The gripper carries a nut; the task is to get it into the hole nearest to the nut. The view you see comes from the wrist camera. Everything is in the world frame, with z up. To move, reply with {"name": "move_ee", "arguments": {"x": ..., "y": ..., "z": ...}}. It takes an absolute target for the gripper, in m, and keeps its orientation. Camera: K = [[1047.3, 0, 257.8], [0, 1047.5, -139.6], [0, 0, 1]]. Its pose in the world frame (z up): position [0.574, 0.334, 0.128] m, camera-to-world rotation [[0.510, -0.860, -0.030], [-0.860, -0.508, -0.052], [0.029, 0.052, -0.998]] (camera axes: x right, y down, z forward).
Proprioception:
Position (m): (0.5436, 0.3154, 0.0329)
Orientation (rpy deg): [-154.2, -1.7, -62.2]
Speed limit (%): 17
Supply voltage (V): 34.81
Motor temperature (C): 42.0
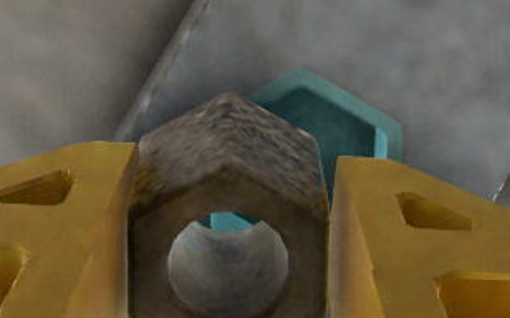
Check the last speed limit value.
17%
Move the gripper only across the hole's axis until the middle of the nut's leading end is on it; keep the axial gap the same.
{"name": "move_ee", "arguments": {"x": 0.5454, "y": 0.3078, "z": 0.0329}}
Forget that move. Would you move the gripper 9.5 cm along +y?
{"name": "move_ee", "arguments": {"x": 0.5436, "y": 0.4104, "z": 0.0329}}
